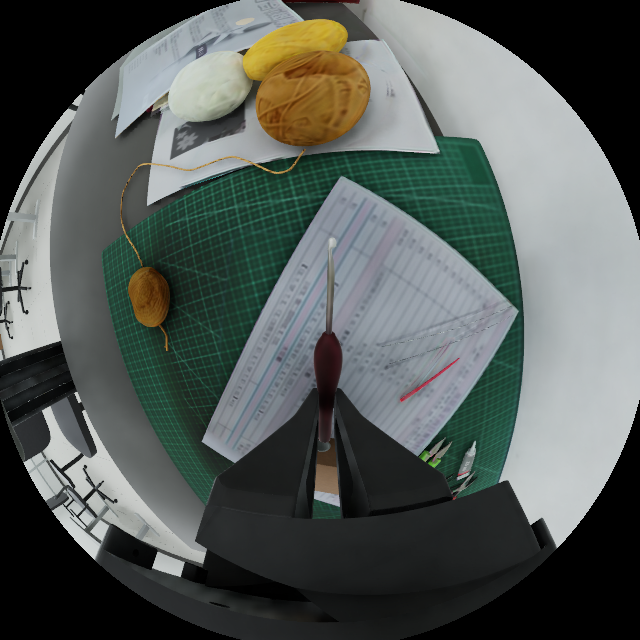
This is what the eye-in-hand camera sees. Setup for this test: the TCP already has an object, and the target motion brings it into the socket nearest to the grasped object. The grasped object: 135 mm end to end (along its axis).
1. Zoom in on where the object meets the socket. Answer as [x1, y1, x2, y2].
[280, 380, 380, 480]
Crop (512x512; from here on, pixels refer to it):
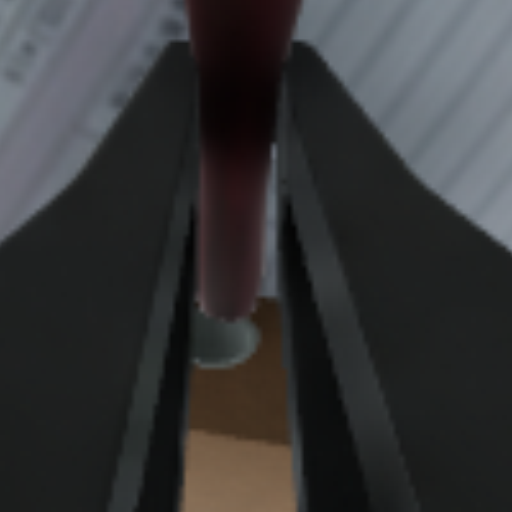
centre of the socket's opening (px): (212, 337)
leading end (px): (227, 308)
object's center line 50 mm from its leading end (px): (236, 127)
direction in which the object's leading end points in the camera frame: [0.00, 0.79, 0.61]
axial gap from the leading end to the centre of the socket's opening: 4.3 mm
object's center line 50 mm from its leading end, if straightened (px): (234, 50)
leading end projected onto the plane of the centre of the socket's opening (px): (226, 324)
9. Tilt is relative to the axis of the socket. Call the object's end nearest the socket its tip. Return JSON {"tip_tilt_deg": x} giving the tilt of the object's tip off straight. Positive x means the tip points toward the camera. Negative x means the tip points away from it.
{"tip_tilt_deg": -12}
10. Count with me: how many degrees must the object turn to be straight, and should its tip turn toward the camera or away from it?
12 degrees, toward the camera.
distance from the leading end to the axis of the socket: 2.9 mm
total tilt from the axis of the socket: 12 degrees
